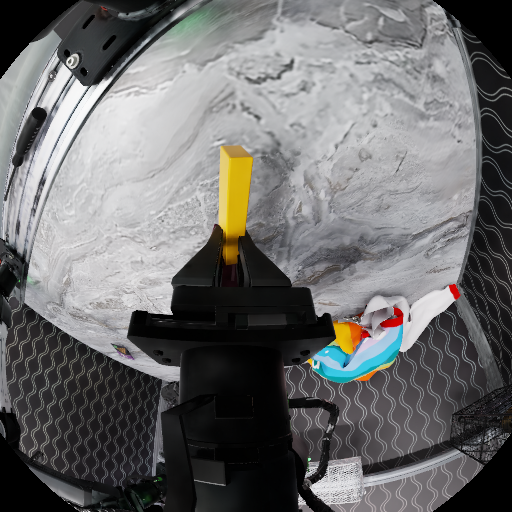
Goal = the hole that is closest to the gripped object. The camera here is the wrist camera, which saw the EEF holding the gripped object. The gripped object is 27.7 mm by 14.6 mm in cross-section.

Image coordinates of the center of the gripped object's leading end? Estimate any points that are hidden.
(230, 253)

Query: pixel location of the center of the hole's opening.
(224, 264)

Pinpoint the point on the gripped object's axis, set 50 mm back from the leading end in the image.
(232, 202)

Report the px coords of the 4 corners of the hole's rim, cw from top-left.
(216, 250), (236, 255), (234, 281), (212, 275)

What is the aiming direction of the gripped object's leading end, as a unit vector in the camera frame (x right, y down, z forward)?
[-0.11, 0.71, 0.70]

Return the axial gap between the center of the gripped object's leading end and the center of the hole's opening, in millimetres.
15 mm

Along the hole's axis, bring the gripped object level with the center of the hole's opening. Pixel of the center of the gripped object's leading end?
(225, 264)

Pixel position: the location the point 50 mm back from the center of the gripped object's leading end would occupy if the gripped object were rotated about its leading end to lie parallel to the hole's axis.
(250, 205)

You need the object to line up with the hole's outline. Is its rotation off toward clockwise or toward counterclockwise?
It's off toward counterclockwise.

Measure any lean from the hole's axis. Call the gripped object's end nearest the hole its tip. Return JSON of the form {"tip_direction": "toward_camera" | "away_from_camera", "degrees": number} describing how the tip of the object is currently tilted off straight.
{"tip_direction": "away_from_camera", "degrees": 4}

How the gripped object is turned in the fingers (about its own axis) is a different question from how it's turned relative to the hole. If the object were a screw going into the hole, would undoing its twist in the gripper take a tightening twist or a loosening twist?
It would take a tightening twist of 15 degrees.

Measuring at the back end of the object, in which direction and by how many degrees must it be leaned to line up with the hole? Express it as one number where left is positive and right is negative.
-15°

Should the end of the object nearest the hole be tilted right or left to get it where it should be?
left

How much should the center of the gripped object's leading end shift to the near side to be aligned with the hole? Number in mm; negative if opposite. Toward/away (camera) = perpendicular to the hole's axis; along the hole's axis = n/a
+1

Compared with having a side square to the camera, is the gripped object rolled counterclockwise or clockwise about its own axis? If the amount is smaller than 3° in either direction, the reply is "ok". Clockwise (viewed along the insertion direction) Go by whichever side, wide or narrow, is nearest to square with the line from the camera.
counterclockwise

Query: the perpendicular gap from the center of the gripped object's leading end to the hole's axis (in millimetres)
1 mm
